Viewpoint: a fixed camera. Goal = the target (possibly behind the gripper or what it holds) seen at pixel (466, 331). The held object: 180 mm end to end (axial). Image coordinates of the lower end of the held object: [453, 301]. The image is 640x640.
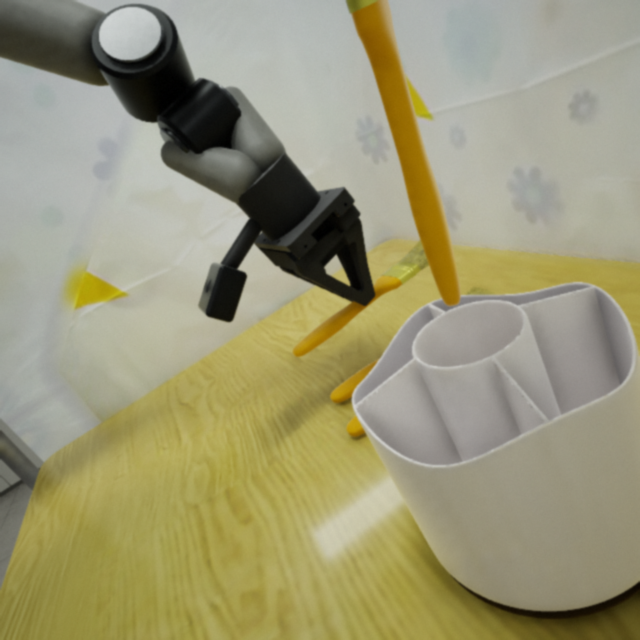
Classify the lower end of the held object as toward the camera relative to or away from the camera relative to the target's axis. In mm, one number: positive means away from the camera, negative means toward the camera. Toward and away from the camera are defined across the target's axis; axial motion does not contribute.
0
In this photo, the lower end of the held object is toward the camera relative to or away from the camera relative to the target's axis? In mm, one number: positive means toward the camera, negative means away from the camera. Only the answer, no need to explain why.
0
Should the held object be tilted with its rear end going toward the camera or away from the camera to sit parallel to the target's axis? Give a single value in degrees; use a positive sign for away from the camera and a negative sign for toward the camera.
7
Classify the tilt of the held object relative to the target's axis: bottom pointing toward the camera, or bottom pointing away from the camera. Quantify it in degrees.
away, 7 degrees
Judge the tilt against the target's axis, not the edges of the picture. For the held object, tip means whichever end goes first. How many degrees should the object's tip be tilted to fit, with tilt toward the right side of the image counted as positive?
5°
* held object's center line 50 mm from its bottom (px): [424, 196]
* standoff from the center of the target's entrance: 16 mm
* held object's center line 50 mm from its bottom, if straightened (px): [411, 197]
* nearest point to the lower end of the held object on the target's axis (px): [453, 301]
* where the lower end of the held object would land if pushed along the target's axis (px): [466, 331]
